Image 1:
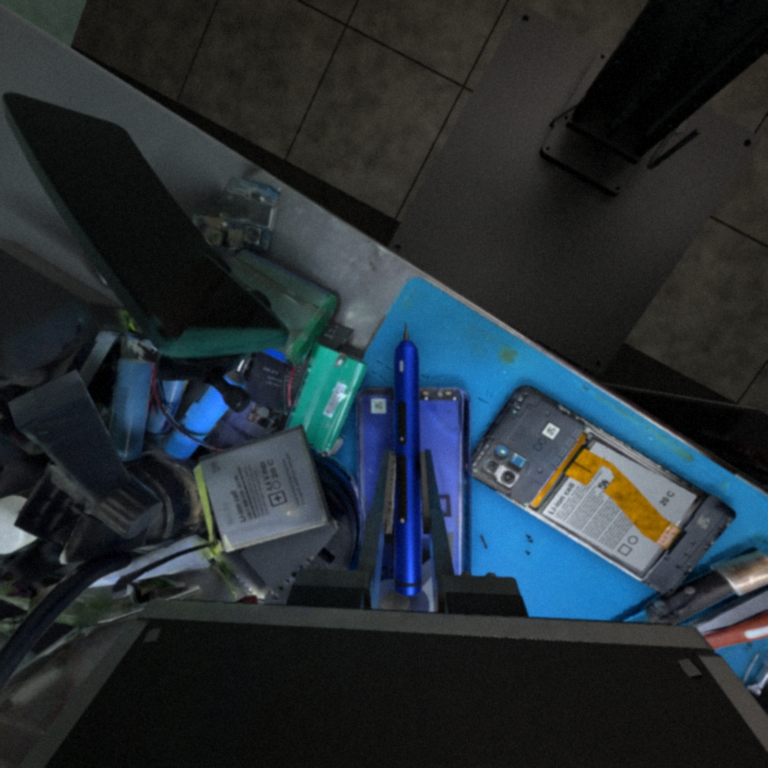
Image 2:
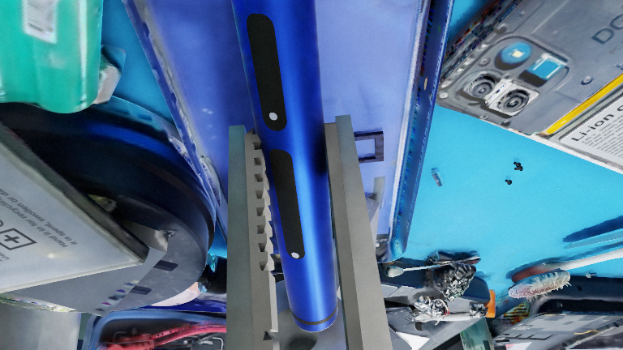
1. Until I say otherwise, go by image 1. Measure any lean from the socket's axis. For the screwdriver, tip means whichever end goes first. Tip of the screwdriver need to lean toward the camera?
No
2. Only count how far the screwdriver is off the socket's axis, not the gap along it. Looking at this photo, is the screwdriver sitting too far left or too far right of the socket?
It's sitting too far right.
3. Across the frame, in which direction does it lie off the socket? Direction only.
right
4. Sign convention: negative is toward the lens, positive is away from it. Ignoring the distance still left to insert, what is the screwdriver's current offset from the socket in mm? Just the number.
3.9
